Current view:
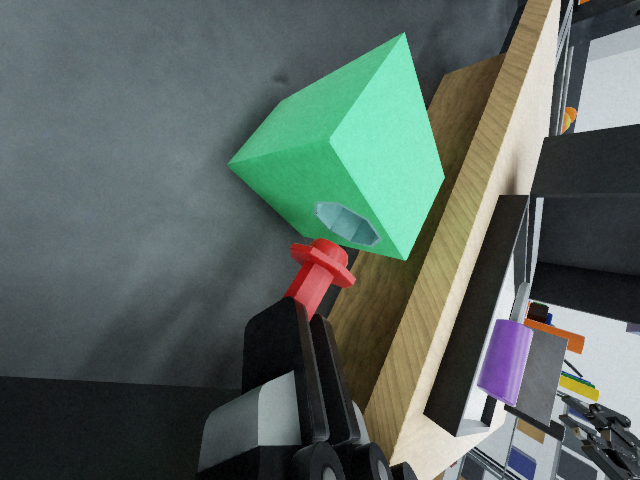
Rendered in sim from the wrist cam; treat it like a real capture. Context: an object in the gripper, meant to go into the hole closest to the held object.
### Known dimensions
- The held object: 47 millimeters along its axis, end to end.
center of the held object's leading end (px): (331,248)
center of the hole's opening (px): (345,225)
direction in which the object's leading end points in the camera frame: [0.49, -0.80, 0.34]
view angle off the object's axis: 70.8 deg
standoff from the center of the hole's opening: 13.5 mm
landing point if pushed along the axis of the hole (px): (346,223)
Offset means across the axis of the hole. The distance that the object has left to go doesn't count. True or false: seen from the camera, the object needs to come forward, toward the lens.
False
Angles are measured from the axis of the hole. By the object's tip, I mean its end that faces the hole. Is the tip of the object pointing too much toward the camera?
No
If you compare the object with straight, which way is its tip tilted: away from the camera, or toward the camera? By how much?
Away from the camera, 3.4 degrees
